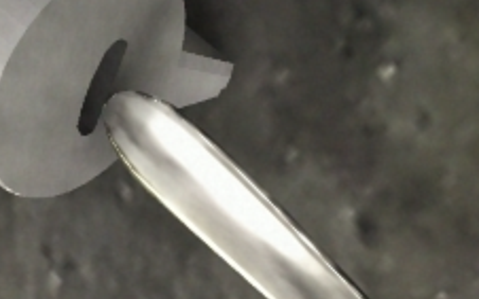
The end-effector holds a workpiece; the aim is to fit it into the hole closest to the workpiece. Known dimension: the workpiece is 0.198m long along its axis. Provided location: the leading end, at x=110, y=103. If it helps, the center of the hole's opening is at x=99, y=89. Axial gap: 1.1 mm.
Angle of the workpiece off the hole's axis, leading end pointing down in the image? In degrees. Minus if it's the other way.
-5.3
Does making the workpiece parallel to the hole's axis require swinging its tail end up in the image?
Yes
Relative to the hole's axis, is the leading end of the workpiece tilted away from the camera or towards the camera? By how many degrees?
1.7° away
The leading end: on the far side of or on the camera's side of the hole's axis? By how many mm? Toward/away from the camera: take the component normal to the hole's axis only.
1.9 mm to the far side
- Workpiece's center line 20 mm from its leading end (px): x=224, y=208
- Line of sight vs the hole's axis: 63.1°
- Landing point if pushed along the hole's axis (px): x=103, y=98
